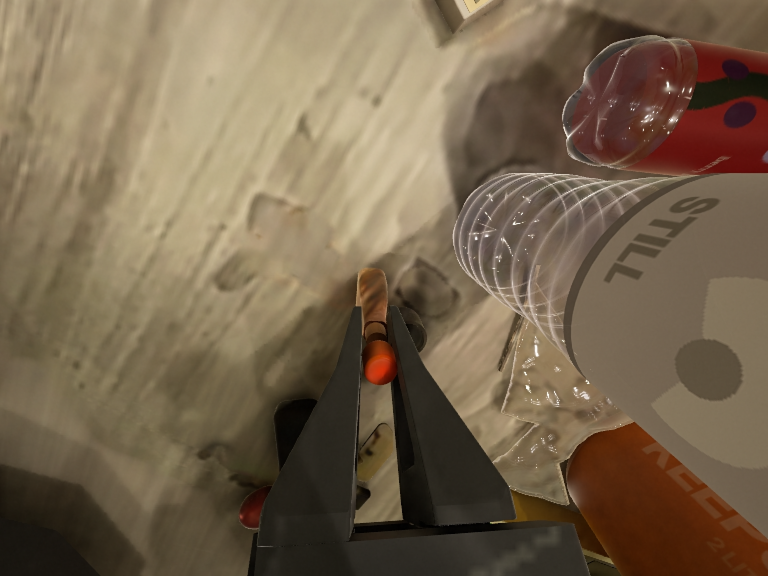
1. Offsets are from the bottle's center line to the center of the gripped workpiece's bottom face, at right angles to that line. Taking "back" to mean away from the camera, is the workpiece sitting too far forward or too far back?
too far forward
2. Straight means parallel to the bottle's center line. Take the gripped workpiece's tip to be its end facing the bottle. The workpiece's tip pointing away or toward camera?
away
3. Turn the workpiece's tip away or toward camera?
toward
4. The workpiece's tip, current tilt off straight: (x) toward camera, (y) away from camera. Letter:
y
